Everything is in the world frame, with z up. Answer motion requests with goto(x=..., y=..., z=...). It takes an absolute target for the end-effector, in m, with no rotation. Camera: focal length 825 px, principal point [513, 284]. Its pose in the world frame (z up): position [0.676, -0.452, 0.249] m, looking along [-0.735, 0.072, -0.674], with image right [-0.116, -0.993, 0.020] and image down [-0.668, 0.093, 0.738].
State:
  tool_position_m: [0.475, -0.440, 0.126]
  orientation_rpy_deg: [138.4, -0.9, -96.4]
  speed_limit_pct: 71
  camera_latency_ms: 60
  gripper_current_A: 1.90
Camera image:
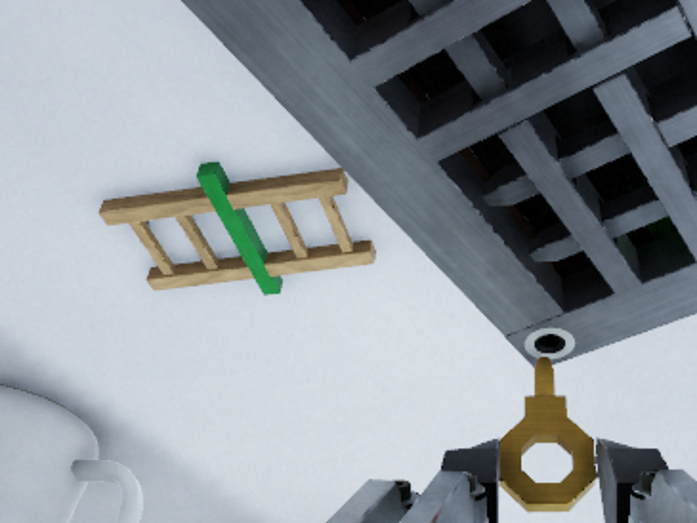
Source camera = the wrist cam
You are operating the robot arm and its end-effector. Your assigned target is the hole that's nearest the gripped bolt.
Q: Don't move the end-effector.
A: goto(x=0.475, y=-0.440, z=0.126)

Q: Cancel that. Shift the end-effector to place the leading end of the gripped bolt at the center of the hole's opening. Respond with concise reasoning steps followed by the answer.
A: Now at [0.475, -0.440, 0.126]
Move by [0.003, -0.002, -0.003]
x: 0.475 + 0.003 = 0.478
y: -0.440 - 0.002 = -0.442
z: 0.126 - 0.003 = 0.123
=> goto(x=0.478, y=-0.442, z=0.123)

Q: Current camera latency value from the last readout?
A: 60 ms
